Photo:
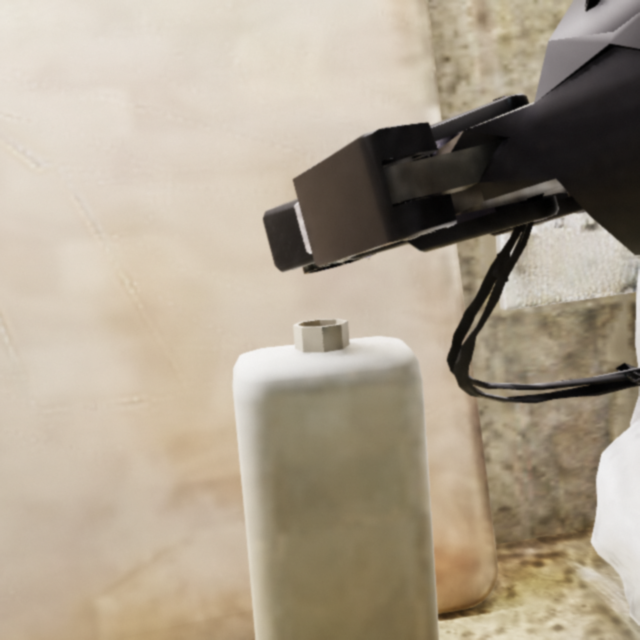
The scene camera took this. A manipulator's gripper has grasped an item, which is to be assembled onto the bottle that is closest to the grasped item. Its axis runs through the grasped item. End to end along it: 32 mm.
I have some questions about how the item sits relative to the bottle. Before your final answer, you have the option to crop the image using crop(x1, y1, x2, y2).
crop(280, 220, 460, 400)
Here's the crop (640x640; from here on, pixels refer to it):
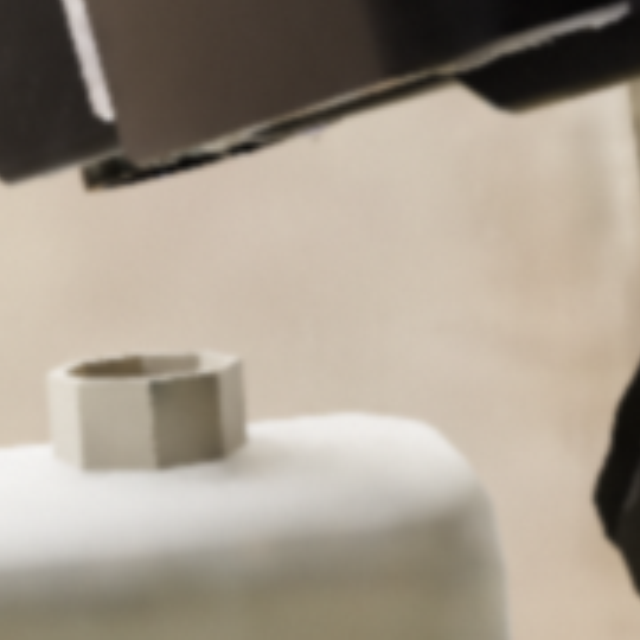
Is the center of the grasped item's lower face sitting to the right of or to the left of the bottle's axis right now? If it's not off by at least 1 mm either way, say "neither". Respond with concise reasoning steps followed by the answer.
Leading end at [199, 165], bottle at [144, 366]
Gap along the axis ≈ 20.5 mm
Pushed straight on, it lands at [214, 369]
Its miss has a component of 70.1 px right
Scale that way ≈ 9.9 px/mm
Offset = 70.1 / 9.9 = 7.1 mm
Answer: Right
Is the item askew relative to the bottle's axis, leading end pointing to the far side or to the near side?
Near side
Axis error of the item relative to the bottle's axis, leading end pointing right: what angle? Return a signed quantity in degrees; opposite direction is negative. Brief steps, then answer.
Leading end at [199, 165]
10 mm back along its center line: [172, 69]
If it were straight, that would be at [192, 65]
The difference has a component of 20.1 px left
At about 10.08 px/mm, that's 20.1 / 10.08 = 2.0 mm
Its top leans asin(2.0 / 10) = 12° that way, so its leading end points right
Answer: 12
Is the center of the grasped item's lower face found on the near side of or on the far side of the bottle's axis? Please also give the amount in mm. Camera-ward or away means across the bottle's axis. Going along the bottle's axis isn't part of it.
Hard to tell from this view: somewhere between 10.0 mm to the near side and 1.0 mm to the far side. A closer look or another angle would help.
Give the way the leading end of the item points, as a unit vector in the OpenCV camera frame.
[0.27, 0.96, -0.05]
